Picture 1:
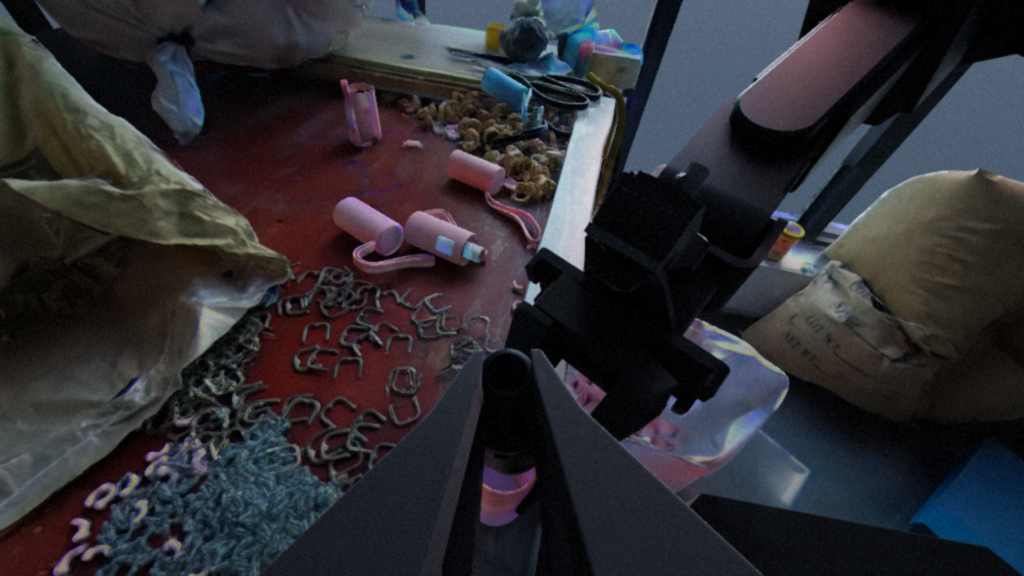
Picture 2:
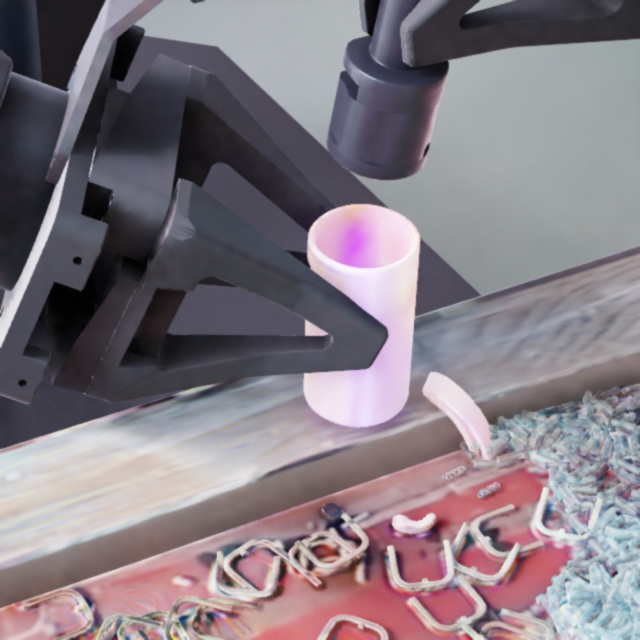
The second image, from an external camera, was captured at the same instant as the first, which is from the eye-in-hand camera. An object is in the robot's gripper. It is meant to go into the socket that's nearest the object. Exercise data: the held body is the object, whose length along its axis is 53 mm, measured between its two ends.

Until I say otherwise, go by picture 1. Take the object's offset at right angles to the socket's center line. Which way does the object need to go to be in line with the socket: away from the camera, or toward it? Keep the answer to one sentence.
It needs to go away from the camera.
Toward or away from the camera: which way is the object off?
Toward the camera
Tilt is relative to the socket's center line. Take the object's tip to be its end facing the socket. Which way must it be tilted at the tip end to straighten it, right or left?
left
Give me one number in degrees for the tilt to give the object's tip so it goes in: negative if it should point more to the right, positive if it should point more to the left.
+5°
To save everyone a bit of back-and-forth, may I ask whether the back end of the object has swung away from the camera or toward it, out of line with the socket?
Toward
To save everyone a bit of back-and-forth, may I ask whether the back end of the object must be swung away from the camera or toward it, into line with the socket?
Away
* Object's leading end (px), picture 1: x=510, y=435
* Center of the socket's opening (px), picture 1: x=505, y=455
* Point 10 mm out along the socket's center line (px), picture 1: x=507, y=447
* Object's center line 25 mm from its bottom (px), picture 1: x=509, y=410
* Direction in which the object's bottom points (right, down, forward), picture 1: [0.01, 0.61, 0.79]
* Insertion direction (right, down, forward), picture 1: [-0.10, 0.67, 0.74]
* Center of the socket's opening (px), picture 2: x=364, y=236
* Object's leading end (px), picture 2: x=376, y=150
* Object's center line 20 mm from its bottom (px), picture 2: x=389, y=90
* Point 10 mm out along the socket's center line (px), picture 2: x=365, y=207
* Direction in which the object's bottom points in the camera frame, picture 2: [-0.16, 0.73, 0.66]
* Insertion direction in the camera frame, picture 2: [-0.03, 0.77, 0.64]
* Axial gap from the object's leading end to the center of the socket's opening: 28.2 mm
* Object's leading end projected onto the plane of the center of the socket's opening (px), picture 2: x=371, y=234
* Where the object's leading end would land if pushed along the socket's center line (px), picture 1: x=504, y=461
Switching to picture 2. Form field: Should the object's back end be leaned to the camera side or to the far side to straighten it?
The back end should be leaned 2° to the far side.
